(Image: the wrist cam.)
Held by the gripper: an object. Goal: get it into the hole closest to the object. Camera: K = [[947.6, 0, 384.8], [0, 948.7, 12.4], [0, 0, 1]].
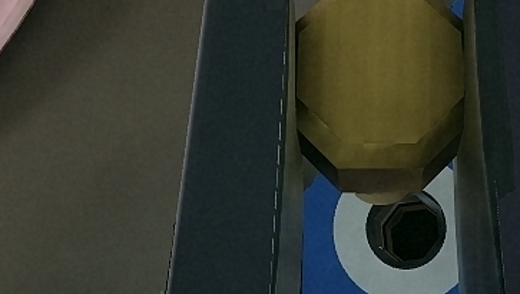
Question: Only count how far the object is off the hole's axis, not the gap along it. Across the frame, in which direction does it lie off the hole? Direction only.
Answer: right
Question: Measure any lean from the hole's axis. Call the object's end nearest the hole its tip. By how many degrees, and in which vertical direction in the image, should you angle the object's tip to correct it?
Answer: 8° up
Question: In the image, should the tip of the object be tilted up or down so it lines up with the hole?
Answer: up
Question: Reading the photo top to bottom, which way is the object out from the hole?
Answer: Toward the top
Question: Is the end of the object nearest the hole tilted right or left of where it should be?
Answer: left
